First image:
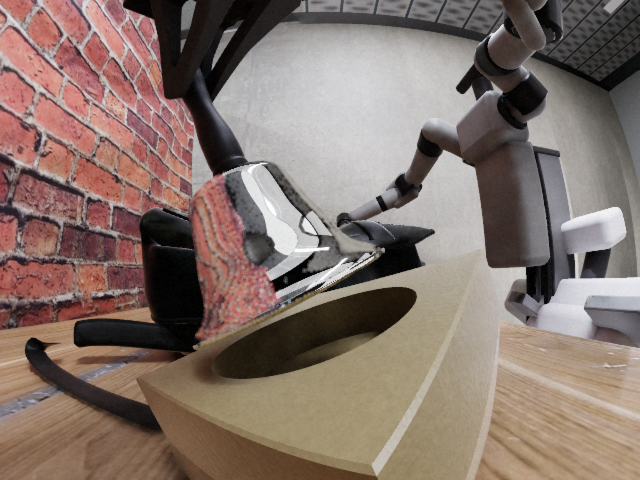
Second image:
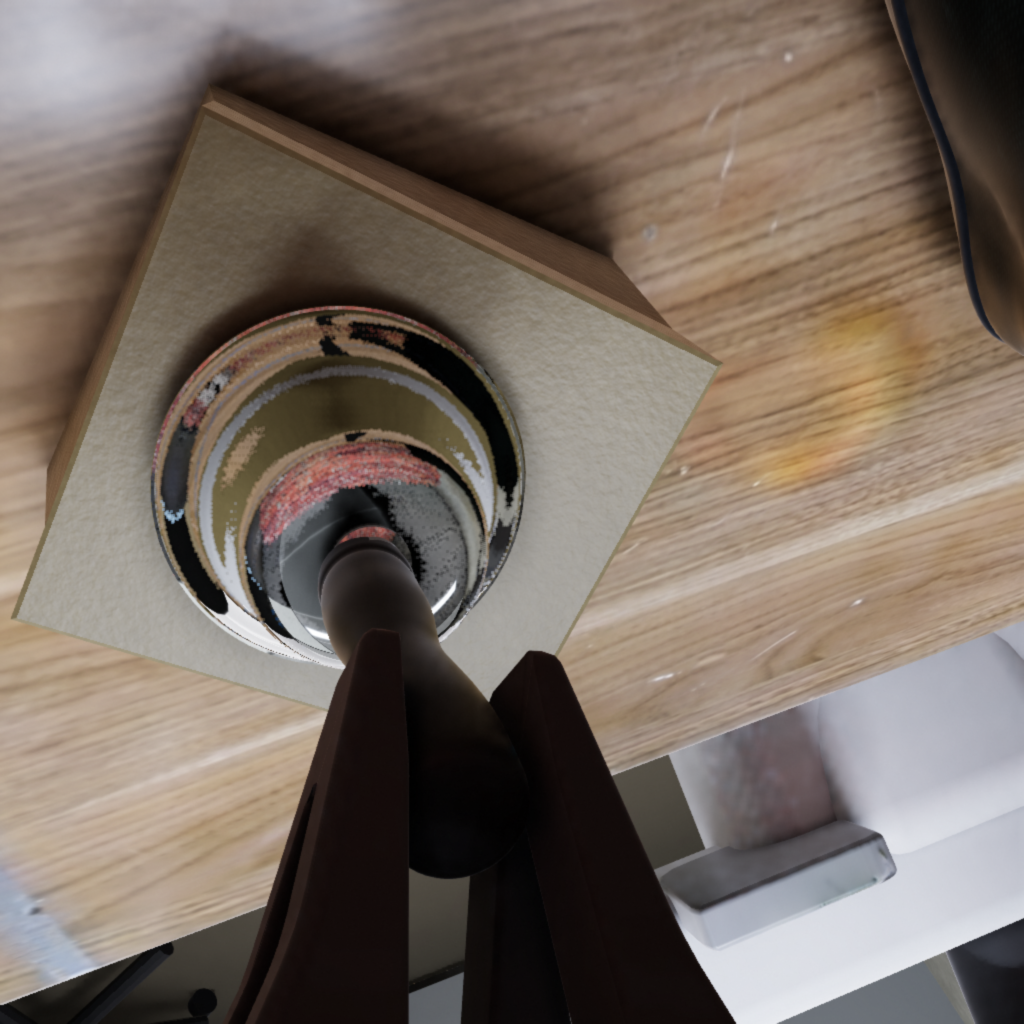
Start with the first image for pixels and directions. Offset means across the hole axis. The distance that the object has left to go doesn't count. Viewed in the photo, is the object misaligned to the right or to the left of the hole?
Left
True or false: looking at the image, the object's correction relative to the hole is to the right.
True
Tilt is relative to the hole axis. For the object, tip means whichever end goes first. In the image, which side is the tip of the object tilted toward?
Right
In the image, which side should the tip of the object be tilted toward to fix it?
Left
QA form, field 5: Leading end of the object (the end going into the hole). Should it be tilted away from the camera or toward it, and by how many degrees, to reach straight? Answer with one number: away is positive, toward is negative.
5°
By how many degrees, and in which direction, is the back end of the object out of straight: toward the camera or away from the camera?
5°, away from the camera
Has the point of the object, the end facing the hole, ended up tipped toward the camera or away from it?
Toward the camera
